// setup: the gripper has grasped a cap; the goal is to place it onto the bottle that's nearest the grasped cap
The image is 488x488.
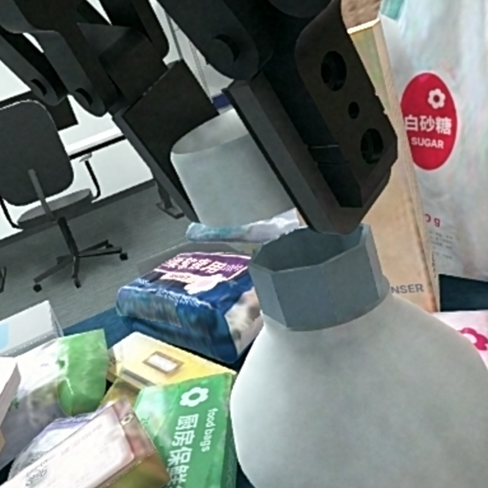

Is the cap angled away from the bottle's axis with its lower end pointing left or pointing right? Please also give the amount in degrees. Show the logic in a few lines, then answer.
Lower end at [270, 188]
10 mm back along its center line: [254, 148]
If it were straight, that would be at [257, 147]
The difference has a component of 3.4 px left
At about 4.5 px/mm, that's 3.4 / 4.5 = 0.8 mm
Its rear end leans asin(0.8 / 10) = 5° that way, so its lower end points right
Final answer: 5° right
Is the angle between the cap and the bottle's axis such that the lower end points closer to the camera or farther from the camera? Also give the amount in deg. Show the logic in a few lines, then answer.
Lower end at [270, 188]
10 mm back along its center line: [254, 148]
If it were straight, that would be at [257, 147]
The difference has a component of 0.6 px closer to the camera
At about 0.74 px/mm, that's 0.6 / 0.74 = 0.8 mm
Its rear end leans asin(0.8 / 10) = 5° that way, so its lower end points farther from the camera
Final answer: 5° farther
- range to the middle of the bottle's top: 13.5 cm
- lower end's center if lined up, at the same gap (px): [288, 181]
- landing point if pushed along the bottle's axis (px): [289, 251]
